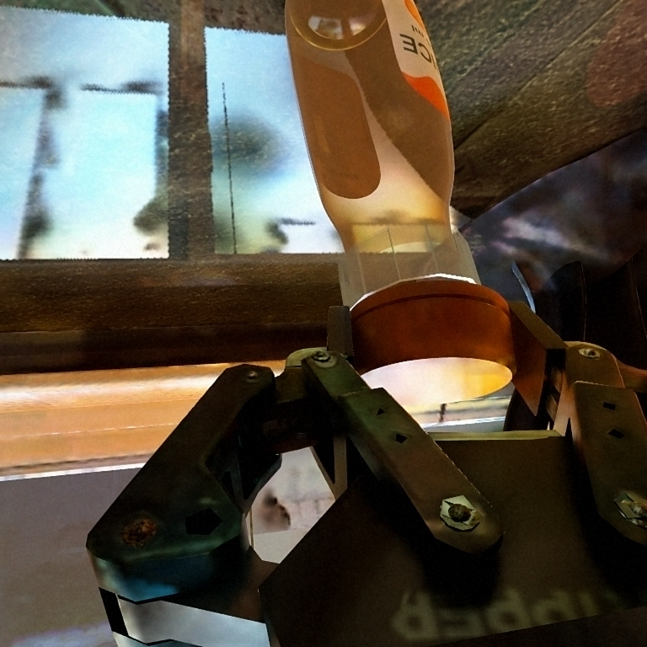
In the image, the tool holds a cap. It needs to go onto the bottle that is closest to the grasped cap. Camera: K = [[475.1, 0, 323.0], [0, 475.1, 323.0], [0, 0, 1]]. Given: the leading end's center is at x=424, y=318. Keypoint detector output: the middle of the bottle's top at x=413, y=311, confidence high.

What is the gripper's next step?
Swing the cap's back end 7.3° right, pivoting on its leading end. Move the cap 0.003 m left. Then guide it straight on.
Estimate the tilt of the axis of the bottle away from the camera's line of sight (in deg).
64.8°
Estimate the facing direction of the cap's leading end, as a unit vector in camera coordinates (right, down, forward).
[0.00, -0.90, 0.43]
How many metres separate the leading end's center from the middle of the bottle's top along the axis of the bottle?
0.004 m
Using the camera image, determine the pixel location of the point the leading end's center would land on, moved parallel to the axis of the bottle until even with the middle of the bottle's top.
x=421, y=308
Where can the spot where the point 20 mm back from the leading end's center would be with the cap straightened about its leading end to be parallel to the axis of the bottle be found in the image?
x=438, y=373
